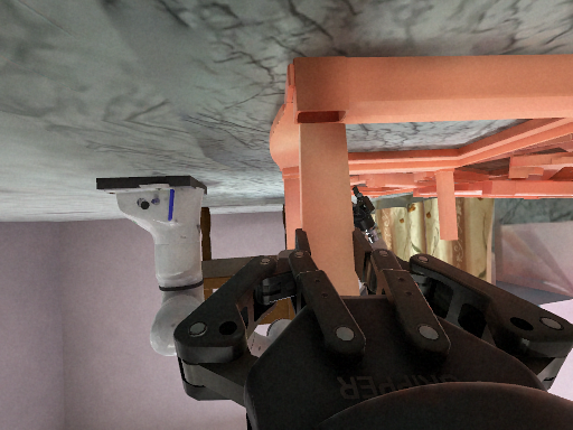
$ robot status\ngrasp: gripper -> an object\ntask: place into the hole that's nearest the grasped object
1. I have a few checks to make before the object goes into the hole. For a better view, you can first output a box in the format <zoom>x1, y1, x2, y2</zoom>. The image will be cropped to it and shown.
<zoom>140, 70, 410, 340</zoom>
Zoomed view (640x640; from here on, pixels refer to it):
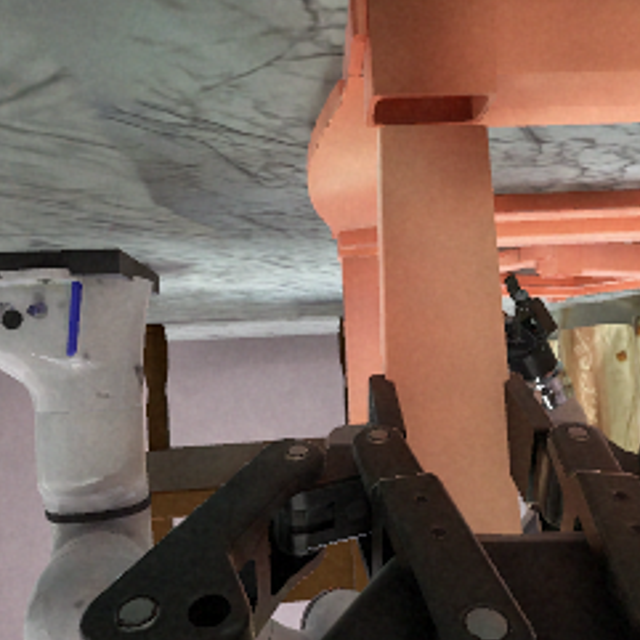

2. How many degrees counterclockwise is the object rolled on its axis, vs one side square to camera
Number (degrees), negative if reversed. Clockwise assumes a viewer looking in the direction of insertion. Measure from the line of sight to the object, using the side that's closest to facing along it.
-10

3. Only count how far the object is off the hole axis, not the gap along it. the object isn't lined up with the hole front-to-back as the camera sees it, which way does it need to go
forward, toward the camera

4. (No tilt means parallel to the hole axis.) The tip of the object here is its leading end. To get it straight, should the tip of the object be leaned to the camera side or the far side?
Lean it 14° to the camera side.

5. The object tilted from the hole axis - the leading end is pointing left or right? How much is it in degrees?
0°
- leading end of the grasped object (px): (429, 143)
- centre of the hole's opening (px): (428, 110)
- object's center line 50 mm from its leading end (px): (436, 279)
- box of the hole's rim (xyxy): [370, 94, 493, 125]
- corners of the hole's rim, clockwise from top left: (376, 97), (493, 94), (475, 121), (370, 125)
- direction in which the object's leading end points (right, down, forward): [-0.01, -0.97, 0.26]
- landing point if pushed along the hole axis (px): (428, 120)
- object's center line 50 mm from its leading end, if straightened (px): (437, 288)
